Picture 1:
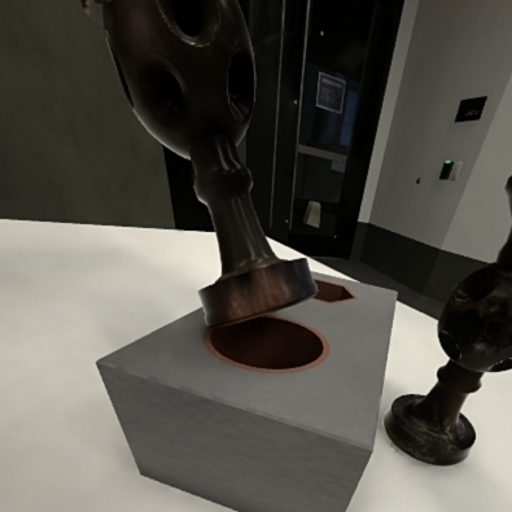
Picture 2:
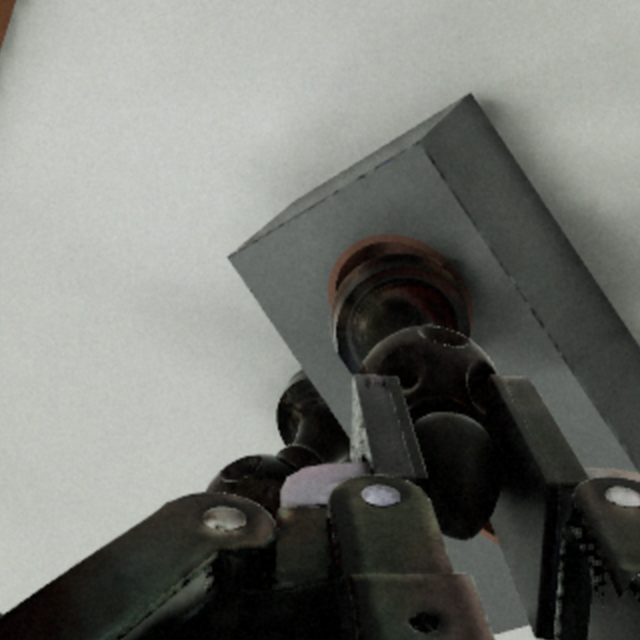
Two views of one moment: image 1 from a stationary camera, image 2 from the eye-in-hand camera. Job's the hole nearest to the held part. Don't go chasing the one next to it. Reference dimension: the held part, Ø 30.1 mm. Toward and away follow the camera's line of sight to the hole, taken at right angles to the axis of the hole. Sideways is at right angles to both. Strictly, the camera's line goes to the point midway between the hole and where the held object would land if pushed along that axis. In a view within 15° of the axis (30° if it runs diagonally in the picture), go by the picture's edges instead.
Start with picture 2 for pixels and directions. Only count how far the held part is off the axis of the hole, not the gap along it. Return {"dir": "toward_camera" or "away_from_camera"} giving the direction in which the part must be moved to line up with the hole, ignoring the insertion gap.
{"dir": "away_from_camera"}
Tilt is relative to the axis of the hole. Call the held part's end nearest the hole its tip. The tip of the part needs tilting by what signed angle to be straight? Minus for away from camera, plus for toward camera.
+23.1°
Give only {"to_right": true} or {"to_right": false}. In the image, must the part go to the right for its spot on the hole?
{"to_right": false}
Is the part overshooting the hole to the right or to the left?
right
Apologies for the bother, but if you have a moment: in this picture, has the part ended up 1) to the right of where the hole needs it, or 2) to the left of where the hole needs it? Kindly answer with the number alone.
1
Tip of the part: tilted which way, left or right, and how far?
16.3° to the left
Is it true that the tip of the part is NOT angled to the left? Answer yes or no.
no
